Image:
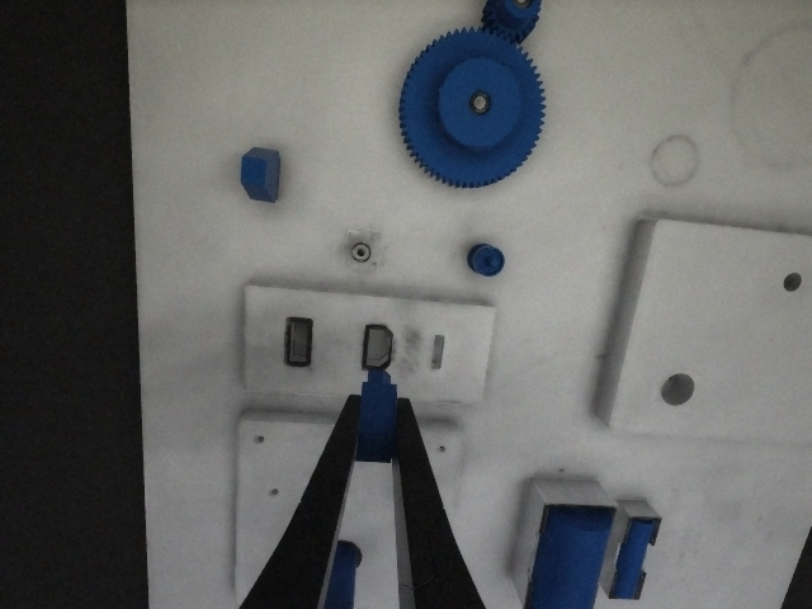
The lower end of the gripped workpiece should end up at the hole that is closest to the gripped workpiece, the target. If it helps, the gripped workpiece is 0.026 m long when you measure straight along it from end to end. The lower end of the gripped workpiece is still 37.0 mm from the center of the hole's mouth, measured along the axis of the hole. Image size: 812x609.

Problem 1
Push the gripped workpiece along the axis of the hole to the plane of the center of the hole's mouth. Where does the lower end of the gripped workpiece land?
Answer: (378, 354)
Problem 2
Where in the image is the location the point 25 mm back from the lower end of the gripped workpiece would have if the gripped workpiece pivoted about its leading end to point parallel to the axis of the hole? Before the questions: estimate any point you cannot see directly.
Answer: (378, 419)
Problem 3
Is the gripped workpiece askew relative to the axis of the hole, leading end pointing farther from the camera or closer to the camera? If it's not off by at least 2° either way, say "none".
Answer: closer
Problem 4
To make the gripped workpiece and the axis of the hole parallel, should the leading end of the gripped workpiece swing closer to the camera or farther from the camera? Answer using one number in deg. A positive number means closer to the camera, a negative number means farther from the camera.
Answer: -15
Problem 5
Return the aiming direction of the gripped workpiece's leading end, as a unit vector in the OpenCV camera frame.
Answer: [-0.03, -0.47, 0.88]
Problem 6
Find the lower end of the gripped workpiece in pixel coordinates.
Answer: (378, 386)
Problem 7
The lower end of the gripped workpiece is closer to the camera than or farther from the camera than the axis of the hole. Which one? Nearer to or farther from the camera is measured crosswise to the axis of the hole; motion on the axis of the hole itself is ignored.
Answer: farther
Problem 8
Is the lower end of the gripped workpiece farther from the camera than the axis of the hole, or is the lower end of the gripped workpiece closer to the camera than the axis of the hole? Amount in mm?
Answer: farther, 2.8 mm
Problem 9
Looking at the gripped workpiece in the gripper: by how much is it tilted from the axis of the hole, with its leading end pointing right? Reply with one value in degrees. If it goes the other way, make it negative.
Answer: 2
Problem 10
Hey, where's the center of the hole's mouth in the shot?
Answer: (378, 348)
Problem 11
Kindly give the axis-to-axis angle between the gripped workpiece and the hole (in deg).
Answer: 16°
